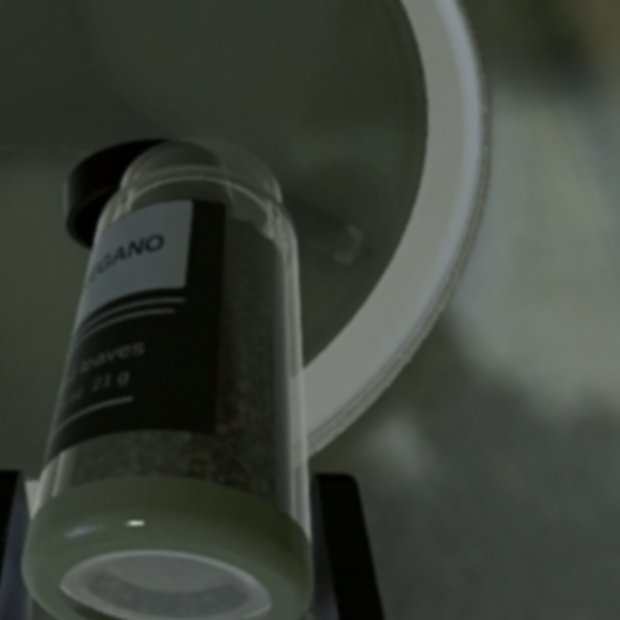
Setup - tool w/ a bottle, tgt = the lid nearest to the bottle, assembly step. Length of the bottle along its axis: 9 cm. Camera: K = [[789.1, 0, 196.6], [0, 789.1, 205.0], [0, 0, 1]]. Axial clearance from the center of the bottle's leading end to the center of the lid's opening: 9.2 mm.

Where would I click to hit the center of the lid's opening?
(150, 221)

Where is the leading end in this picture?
(200, 201)

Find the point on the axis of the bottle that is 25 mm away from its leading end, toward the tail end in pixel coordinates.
(193, 280)

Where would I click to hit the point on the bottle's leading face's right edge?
(280, 200)

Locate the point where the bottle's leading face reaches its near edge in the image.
(199, 137)

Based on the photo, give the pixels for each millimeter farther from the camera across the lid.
1.7

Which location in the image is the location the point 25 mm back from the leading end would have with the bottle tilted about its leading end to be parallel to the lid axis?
(215, 301)

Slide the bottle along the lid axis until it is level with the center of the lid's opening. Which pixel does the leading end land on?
(195, 168)

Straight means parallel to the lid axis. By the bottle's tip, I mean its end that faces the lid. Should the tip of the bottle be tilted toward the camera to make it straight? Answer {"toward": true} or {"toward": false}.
{"toward": true}

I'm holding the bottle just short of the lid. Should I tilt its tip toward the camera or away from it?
Toward the camera.

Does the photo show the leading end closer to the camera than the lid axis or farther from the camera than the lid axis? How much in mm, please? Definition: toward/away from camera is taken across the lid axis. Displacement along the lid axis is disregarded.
24.1 mm closer

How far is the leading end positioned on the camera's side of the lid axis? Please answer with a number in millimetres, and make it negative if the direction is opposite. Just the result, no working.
24.1
